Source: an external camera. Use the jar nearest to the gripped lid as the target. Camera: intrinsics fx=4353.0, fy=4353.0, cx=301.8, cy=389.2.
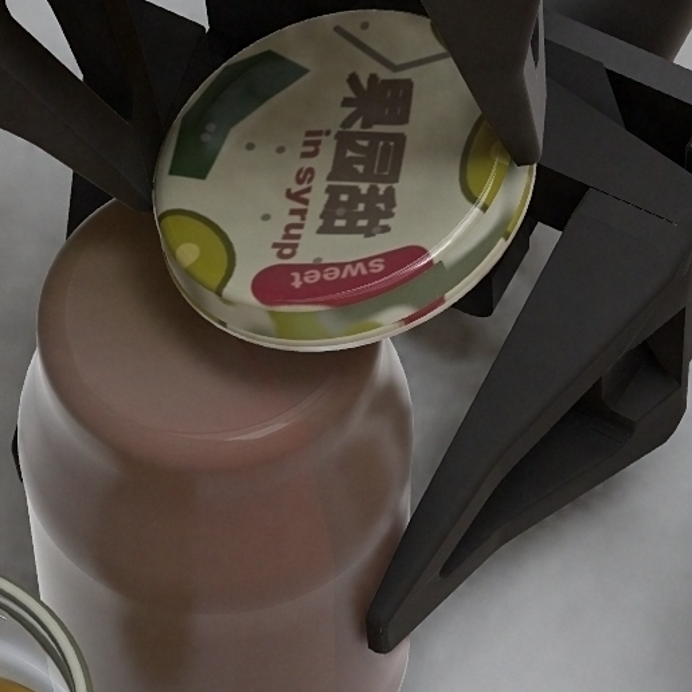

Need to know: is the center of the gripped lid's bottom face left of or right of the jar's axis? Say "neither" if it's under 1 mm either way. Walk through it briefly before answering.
Leading end at x=348, y=192, jar at x=208, y=306
Gap along the axis ≈ 18.4 mm
Pushed straight on, it lands at x=348, y=258
Its miss has a component of 140.9 px right
Scale that way ≈ 6.53 px/mm
Offset = 140.9 / 6.53 = 21.6 mm
=> right
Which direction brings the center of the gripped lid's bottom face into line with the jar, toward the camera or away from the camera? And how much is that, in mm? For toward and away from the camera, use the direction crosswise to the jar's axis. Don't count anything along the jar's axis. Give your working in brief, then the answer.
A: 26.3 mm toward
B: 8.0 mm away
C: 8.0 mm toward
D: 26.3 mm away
Leading end at x=348, y=192, jar at x=208, y=306
Gap along the axis ≈ 18.4 mm
Pushed straight on, it lands at x=348, y=258
Its miss has a component of 44.6 px away from the camera
Scale that way ≈ 5.56 px/mm
Offset = 44.6 / 5.56 = 8.0 mm
=> C
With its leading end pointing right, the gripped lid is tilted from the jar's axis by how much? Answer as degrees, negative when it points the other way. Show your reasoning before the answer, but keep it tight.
Leading end at x=348, y=192
10 mm back along its center line: x=329, y=153
If it were straight, that would be at x=348, y=156
The difference has a component of 18.6 px left
At about 6.75 px/mm, that's 18.6 / 6.75 = 2.8 mm
Its rear end leans asin(2.8 / 10) = 16° that way, so its leading end points right
=> 16
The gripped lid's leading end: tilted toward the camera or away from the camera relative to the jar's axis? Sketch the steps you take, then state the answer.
Leading end at x=348, y=192
10 mm back along its center line: x=329, y=153
If it were straight, that would be at x=348, y=156
The difference has a component of 5.3 px away from the camera
At about 5.65 px/mm, that's 5.3 / 5.65 = 0.9 mm
Its rear end leans asin(0.9 / 10) = 5° that way, so its leading end points toward the camera
=> toward
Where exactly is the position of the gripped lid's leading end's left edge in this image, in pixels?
x=162, y=231
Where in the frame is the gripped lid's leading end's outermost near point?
x=349, y=351
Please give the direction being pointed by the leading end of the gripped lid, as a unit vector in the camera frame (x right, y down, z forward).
[0.29, 0.56, 0.78]
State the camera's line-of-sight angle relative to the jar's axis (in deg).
31 degrees
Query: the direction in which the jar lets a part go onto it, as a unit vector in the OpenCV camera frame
[0.01, 0.50, 0.86]
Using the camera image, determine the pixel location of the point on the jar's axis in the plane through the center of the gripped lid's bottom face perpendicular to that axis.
x=205, y=241
